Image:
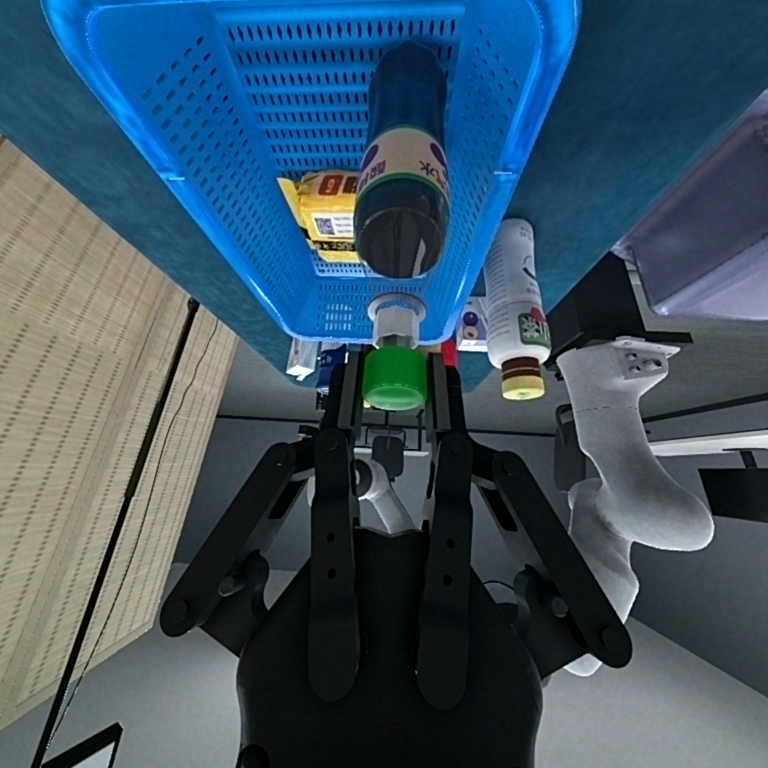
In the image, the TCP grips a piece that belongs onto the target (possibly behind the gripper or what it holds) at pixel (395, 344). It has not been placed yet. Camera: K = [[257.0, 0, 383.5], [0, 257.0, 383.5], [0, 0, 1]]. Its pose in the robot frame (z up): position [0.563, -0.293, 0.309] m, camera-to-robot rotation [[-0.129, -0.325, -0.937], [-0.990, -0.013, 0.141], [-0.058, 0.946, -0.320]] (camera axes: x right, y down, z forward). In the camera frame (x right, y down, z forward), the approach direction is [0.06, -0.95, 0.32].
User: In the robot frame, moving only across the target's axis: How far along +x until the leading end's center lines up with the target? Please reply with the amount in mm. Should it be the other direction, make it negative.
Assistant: -7
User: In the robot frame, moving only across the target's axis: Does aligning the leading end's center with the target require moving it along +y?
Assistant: yes
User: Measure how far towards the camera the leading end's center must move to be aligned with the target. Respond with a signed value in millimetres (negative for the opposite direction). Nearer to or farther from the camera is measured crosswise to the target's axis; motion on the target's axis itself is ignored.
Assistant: -8
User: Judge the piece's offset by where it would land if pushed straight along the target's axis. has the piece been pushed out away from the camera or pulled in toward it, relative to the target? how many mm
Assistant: pulled in toward the camera, 8 mm
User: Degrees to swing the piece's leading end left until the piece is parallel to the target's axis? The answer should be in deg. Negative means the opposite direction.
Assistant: -1
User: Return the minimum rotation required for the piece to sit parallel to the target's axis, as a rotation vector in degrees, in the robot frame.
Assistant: [-2, -9, 0]
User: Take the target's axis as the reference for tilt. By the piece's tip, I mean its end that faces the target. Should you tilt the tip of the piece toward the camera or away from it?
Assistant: toward
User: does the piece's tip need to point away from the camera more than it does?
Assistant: no
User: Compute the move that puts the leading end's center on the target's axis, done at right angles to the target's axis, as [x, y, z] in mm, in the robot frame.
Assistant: [-7.5, 1.4, 0.0]
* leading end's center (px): [395, 364]
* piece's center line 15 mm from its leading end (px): [394, 391]
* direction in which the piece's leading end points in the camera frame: [0.05, -0.88, 0.47]
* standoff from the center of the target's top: 15 mm
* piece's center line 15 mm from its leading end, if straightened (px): [393, 393]
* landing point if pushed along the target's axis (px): [396, 337]
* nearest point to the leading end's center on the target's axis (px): [394, 369]
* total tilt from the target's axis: 9°
